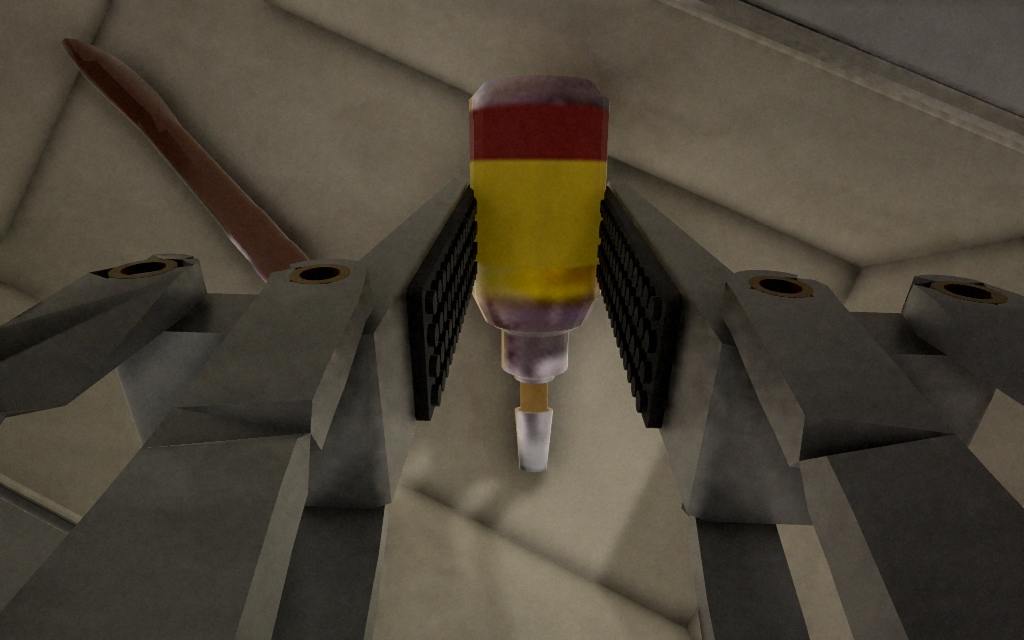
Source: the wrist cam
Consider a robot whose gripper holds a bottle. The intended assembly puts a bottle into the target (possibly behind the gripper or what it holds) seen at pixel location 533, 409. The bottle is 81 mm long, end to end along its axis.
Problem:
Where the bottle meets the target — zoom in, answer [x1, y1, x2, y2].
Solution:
[470, 310, 620, 460]
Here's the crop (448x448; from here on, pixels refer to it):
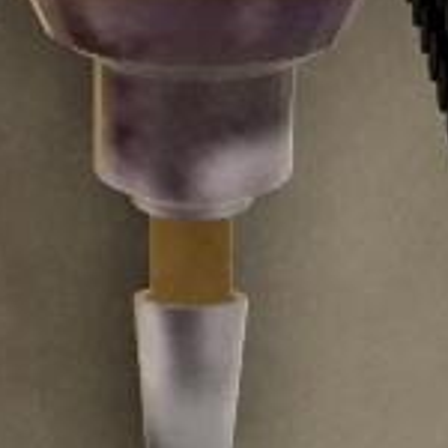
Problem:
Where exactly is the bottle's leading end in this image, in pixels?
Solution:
(190, 288)
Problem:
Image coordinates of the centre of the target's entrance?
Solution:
(190, 297)
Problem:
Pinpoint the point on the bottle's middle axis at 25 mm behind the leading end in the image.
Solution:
(195, 23)
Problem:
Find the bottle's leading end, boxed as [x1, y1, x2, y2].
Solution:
[150, 272, 231, 306]
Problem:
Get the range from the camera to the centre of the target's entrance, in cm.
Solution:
14.9 cm
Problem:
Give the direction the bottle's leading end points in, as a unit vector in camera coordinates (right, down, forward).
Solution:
[-0.01, 0.97, 0.26]
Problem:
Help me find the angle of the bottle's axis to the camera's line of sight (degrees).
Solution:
66°
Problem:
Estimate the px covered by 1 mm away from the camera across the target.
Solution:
2.1
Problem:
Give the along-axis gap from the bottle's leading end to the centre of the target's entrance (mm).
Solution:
1.6 mm
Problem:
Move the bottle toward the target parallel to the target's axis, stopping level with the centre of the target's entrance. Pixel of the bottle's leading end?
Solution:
(190, 305)
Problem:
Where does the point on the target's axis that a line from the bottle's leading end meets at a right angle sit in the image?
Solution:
(190, 280)
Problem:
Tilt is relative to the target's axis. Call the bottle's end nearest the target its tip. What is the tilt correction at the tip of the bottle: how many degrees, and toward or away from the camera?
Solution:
14° toward the camera
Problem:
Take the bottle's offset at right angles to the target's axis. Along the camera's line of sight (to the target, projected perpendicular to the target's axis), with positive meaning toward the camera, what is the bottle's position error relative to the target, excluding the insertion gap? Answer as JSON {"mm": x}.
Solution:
{"mm": 3.9}
